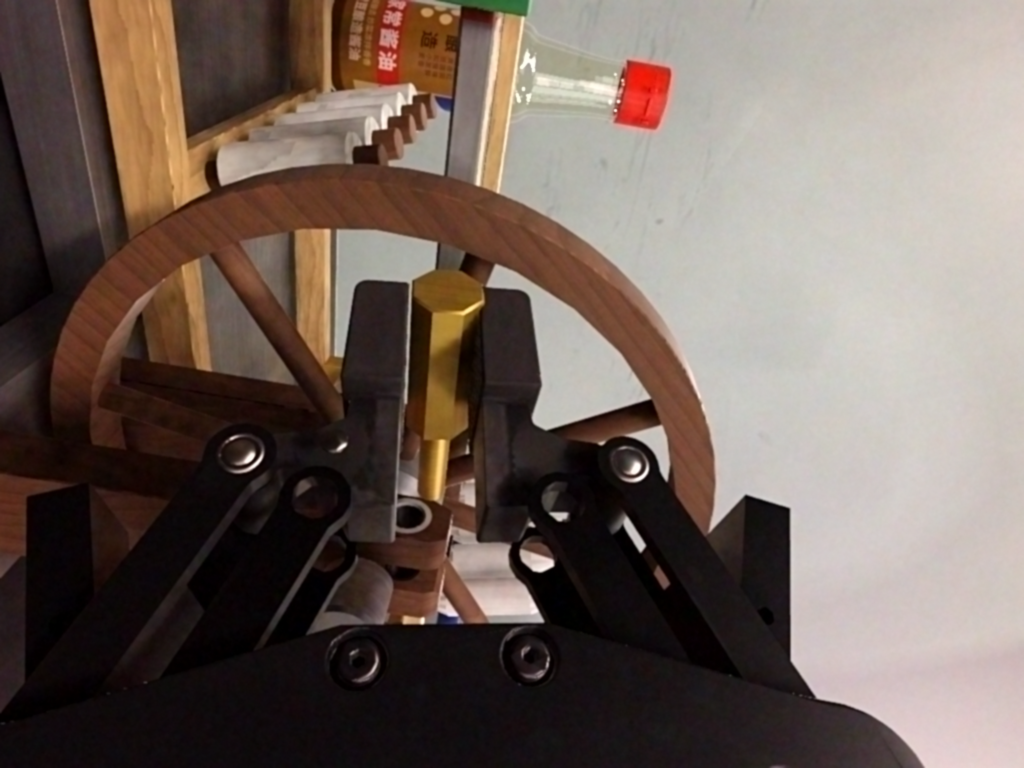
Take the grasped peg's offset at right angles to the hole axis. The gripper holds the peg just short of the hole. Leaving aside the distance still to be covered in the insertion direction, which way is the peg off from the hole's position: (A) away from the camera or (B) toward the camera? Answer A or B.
A
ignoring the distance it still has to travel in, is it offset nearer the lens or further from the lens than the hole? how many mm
further from the lens, 1.8 mm
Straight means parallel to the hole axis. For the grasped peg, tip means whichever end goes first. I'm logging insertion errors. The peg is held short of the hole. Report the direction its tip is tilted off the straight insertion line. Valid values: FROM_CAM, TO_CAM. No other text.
FROM_CAM
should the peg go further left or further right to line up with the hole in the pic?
further left
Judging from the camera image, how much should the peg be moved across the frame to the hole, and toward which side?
3.9 mm toward the left
